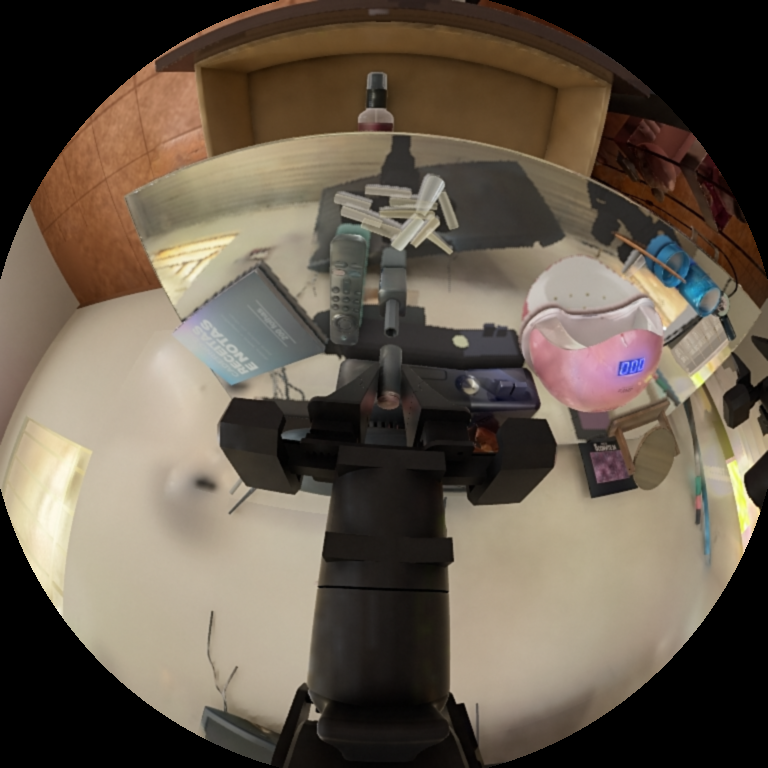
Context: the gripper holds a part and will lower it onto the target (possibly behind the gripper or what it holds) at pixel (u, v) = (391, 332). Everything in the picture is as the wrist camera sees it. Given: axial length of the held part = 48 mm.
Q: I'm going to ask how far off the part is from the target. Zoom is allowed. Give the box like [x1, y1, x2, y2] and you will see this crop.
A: [330, 280, 440, 390]
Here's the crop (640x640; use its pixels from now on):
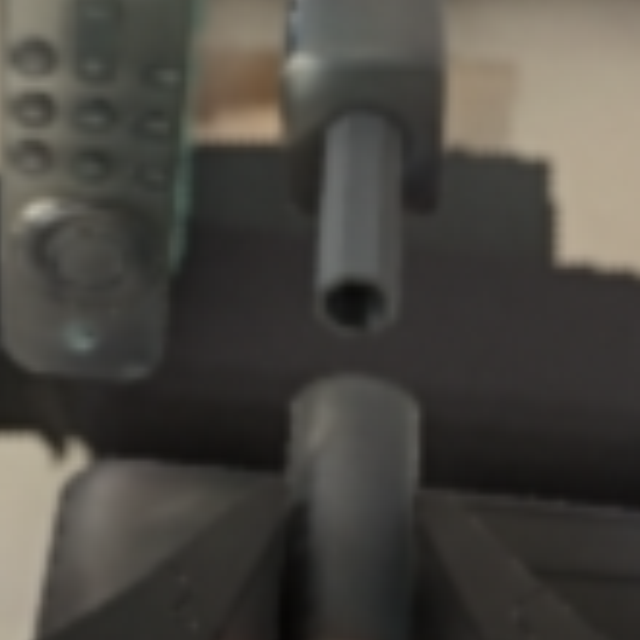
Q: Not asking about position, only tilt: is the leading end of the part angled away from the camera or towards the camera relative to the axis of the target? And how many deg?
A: 7° towards
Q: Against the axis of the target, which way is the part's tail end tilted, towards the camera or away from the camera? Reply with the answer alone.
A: away
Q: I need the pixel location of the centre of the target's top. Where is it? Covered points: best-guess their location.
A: (356, 305)
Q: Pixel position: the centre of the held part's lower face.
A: (355, 412)
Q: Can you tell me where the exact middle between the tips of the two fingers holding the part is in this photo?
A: (360, 507)
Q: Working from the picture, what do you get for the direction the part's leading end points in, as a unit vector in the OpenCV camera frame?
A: [0.06, -0.87, 0.49]
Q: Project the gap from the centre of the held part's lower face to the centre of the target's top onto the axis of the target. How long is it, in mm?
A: 23 mm
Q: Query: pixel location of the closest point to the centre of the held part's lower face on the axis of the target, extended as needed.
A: (351, 421)
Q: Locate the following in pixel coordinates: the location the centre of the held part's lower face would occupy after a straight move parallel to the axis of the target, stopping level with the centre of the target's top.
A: (360, 297)
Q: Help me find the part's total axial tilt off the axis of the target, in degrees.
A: 7
